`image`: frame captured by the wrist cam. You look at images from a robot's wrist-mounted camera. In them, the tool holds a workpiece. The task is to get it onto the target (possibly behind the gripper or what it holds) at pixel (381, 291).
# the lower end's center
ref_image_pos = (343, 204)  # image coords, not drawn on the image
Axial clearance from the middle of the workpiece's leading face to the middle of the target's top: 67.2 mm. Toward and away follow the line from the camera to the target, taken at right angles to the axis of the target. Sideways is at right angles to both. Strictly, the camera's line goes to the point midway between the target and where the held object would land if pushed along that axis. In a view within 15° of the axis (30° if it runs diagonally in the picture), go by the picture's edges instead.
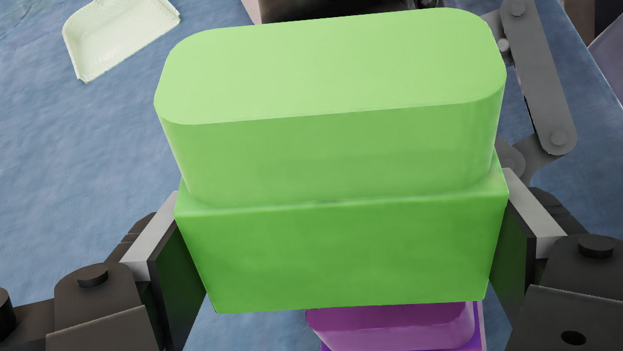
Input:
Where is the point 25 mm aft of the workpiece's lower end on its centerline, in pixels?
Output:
(336, 138)
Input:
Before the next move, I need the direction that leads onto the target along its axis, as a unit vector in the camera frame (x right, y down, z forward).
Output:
[0.36, 0.61, 0.71]
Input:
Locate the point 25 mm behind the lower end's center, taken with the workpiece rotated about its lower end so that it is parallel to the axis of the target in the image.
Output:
(310, 146)
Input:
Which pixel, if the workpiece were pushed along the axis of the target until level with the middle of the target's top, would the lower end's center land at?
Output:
(402, 310)
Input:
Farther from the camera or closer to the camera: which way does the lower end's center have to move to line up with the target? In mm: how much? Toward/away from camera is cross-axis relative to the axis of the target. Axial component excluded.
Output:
11.1 mm farther
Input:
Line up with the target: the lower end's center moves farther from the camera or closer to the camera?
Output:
Farther
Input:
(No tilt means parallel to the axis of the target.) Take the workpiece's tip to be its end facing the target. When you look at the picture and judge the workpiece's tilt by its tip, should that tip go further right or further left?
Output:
The tip should go further right.
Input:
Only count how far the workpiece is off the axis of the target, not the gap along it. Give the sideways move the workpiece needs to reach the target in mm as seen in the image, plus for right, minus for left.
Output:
-3.3 mm
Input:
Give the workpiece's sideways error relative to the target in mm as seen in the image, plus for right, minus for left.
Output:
+3.3 mm
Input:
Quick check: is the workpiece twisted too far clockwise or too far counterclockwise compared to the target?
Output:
counterclockwise
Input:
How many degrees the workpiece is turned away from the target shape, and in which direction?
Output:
6° counterclockwise
